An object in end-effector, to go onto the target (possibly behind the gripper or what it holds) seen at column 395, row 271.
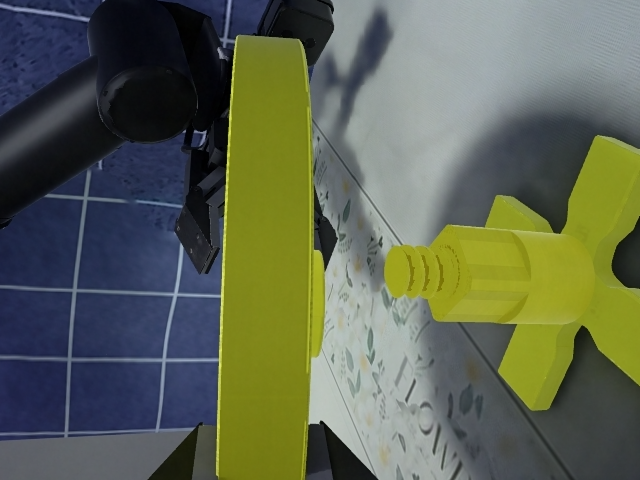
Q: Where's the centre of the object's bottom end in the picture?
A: [318, 303]
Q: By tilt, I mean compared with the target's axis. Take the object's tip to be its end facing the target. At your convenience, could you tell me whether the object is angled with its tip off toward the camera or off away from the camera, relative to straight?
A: Toward
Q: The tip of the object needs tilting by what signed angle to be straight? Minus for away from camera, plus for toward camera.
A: -15°
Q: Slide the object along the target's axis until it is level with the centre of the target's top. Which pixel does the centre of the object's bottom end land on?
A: [391, 305]
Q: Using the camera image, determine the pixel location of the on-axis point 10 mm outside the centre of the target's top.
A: [373, 270]
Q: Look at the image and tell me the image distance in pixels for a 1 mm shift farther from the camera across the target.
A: 1.2
